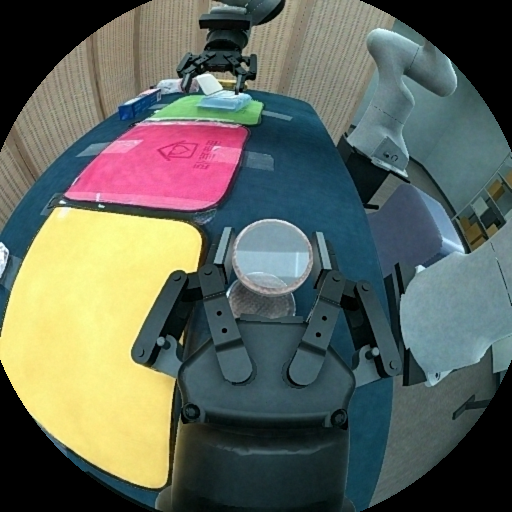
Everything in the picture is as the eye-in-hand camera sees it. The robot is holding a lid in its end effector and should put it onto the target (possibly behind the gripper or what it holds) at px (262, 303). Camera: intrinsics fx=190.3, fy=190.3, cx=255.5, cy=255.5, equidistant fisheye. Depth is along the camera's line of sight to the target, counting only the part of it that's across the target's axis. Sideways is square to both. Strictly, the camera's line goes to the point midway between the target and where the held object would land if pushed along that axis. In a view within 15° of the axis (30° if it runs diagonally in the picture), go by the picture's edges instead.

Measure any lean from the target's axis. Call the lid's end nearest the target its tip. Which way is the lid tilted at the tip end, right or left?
Right
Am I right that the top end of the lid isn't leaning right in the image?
Yes
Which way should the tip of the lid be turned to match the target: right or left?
Left
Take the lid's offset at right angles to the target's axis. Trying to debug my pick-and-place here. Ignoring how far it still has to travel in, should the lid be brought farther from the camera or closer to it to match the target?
Closer
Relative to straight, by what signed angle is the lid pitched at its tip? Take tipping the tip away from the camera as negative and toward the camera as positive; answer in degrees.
-10°
